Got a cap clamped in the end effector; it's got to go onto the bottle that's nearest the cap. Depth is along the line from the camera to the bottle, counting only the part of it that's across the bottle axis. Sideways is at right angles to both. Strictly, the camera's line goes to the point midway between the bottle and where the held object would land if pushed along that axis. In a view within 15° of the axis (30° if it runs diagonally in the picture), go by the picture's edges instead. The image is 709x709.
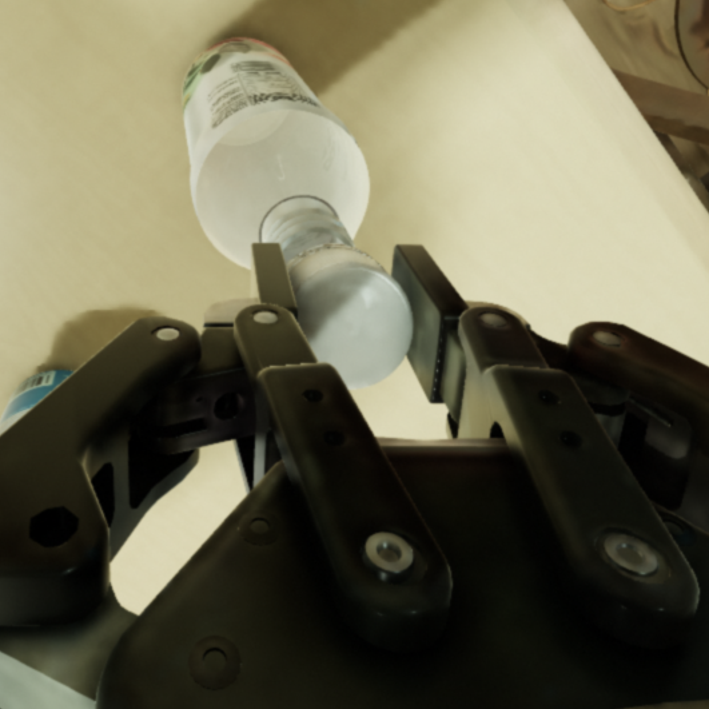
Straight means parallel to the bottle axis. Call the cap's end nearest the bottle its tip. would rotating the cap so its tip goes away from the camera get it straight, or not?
no
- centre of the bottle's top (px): (314,265)
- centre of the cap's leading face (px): (331,304)
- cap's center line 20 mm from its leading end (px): (347,323)
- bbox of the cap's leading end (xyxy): [270, 243, 392, 365]
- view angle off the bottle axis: 32°
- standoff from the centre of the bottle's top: 20.8 mm
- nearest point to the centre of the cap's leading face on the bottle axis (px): (331,304)
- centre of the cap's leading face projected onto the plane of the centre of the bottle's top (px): (314,265)
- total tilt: 21°
